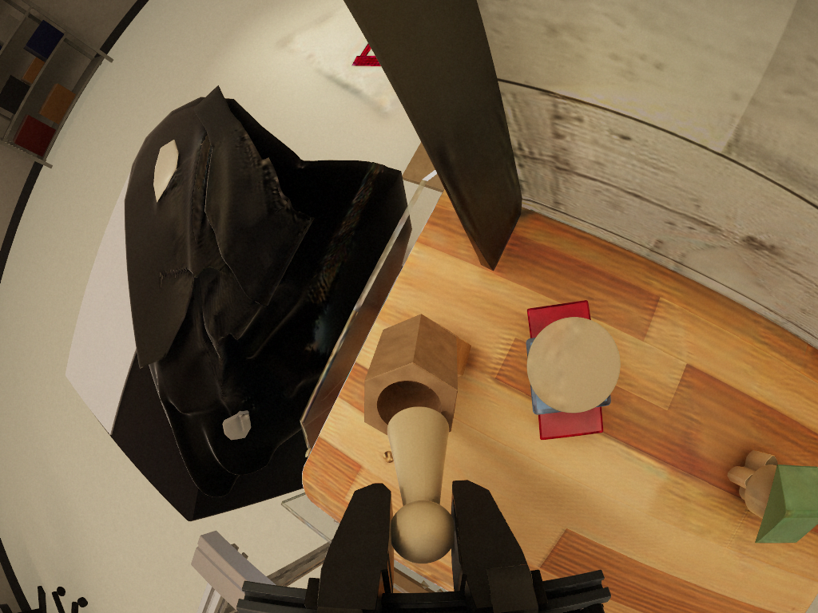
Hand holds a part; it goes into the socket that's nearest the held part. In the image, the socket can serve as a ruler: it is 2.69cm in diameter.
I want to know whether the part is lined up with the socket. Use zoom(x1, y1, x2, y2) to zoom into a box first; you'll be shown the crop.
zoom(310, 340, 560, 590)
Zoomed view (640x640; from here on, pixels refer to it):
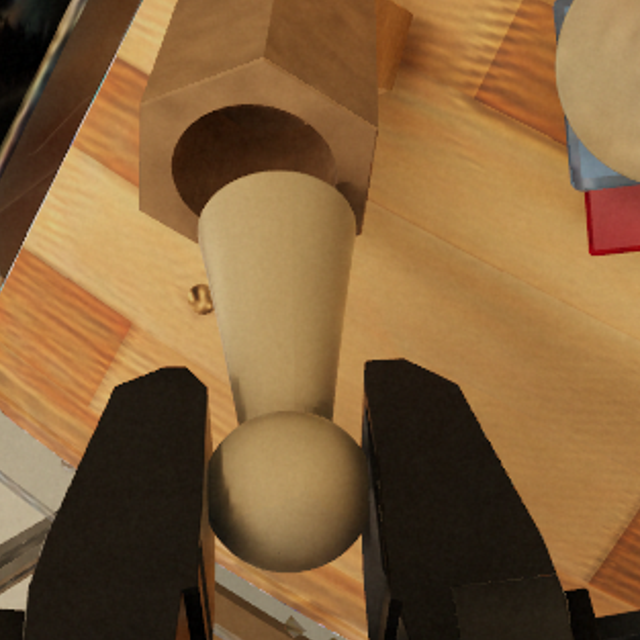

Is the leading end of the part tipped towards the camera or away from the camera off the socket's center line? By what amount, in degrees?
Towards, 1 deg

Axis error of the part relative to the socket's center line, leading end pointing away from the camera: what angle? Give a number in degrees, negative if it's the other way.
-1

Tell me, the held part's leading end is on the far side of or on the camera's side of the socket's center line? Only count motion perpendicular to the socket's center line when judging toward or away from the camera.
Far side

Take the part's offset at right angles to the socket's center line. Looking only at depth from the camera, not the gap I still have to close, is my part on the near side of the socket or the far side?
It's on the far side.

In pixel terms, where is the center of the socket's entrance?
[253, 174]

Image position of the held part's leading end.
[276, 230]

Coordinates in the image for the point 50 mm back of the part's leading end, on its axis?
[288, 497]

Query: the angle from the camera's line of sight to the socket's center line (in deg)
37 deg

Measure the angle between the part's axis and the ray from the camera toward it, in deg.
41 deg

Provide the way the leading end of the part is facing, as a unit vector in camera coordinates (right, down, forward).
[-0.01, -0.39, 0.92]

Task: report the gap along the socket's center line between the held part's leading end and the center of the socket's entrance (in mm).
10.3 mm

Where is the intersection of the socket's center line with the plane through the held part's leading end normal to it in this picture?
[247, 213]

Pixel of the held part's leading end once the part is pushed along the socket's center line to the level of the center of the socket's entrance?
[281, 190]
